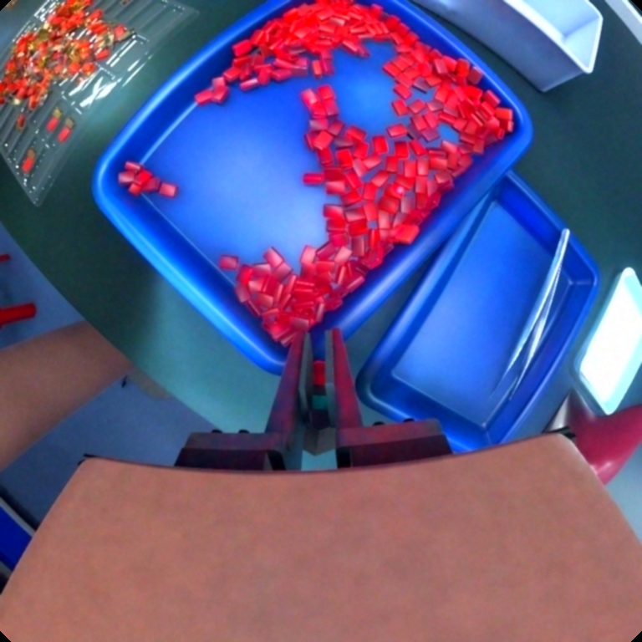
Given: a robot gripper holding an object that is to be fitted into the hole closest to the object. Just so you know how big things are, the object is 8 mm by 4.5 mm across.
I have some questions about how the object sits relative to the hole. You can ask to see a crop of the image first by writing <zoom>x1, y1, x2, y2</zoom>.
<zoom>260, 330, 360, 430</zoom>
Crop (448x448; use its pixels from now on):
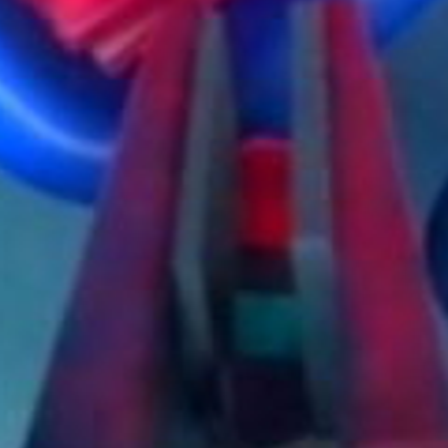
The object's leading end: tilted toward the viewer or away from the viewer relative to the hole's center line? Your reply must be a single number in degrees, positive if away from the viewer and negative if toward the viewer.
-9
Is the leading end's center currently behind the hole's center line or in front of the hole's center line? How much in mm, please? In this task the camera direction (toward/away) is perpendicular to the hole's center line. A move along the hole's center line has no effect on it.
5 mm behind
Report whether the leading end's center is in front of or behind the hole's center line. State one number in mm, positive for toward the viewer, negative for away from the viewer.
-5
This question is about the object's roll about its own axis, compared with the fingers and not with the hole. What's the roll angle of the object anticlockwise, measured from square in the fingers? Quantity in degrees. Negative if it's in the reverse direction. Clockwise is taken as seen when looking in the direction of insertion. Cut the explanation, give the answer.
0
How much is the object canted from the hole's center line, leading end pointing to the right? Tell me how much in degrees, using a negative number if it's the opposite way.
2
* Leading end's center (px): (268, 237)
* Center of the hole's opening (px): (266, 324)
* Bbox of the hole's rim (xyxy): [211, 295, 320, 353]
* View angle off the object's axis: 60°
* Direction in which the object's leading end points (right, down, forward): [-0.10, 0.94, 0.32]
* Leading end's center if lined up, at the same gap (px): (274, 267)
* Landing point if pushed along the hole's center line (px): (260, 293)
